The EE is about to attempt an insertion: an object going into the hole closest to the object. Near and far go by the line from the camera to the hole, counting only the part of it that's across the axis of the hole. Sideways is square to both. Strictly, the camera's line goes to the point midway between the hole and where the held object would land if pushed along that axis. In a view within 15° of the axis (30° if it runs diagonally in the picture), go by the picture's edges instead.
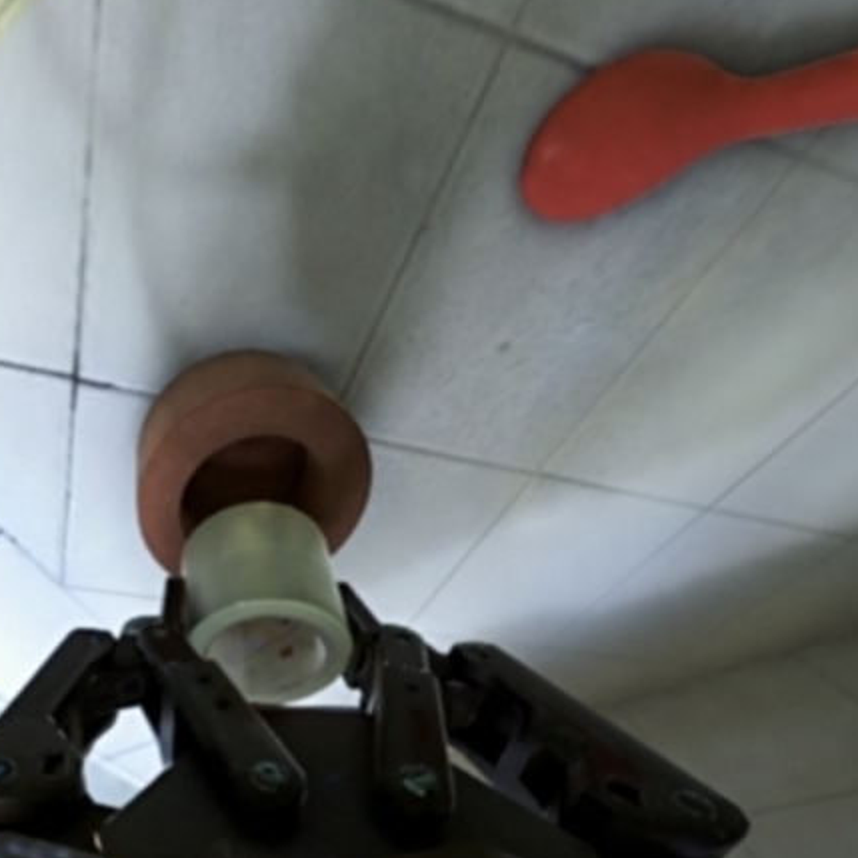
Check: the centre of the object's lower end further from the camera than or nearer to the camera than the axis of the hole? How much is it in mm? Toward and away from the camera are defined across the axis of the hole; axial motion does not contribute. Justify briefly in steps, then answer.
Leading end at [252, 563], hole at [253, 509]
Gap along the axis ≈ 10.1 mm
Pushed straight in, it lands at [247, 548]
Its miss has a component of 34.8 px further from the camera
Scale that way ≈ 2.04 px/mm
Offset = 34.8 / 2.04 = 17.1 mm
Answer: further, 17.1 mm
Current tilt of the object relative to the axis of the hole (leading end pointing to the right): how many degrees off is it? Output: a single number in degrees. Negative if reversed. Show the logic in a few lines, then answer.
Leading end at [252, 563]
30 mm back along its center line: [259, 619]
If it were straight, that would be at [268, 616]
The difference has a component of 10.1 px to the left
At about 2.91 px/mm, that's 10.1 / 2.91 = 3.5 mm
Its rear end leans asin(3.5 / 30) = 7° that way, so its leading end points to the right
Answer: 7
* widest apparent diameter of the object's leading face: 146 px
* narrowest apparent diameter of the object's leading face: 108 px
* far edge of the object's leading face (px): [268, 610]
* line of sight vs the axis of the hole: 34°
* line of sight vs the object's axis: 41°
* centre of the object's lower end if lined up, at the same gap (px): [258, 523]
